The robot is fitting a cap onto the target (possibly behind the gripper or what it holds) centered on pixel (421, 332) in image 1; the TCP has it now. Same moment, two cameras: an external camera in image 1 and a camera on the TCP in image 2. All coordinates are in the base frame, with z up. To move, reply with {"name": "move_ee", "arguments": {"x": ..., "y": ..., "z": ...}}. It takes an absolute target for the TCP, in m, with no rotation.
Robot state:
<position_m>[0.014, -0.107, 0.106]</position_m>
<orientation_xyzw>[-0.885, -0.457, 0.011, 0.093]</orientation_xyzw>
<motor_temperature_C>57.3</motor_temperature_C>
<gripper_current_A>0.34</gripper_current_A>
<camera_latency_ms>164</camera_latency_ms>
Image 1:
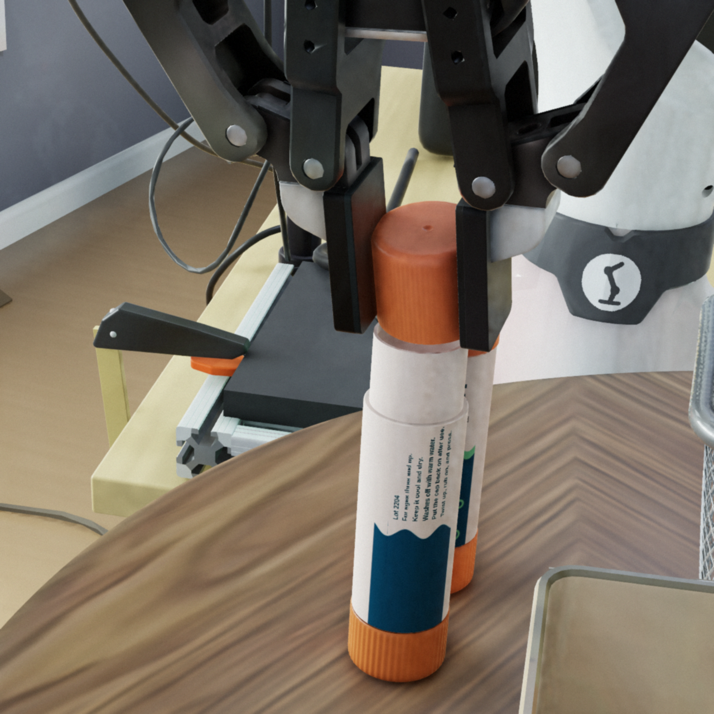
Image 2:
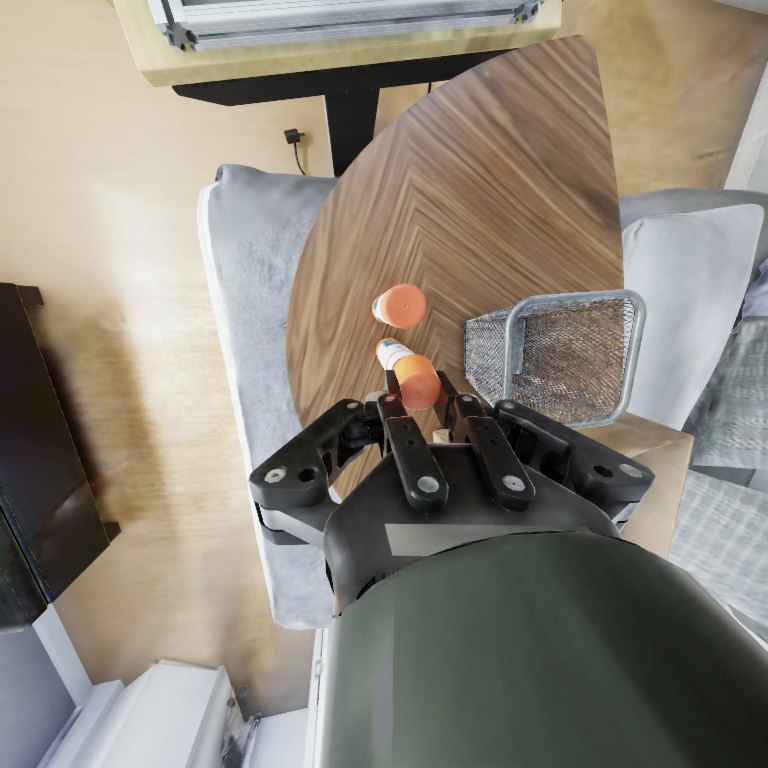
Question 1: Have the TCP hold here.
{"name": "move_ee", "arguments": {"x": 0.014, "y": -0.107, "z": 0.106}}
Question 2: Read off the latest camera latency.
164 ms
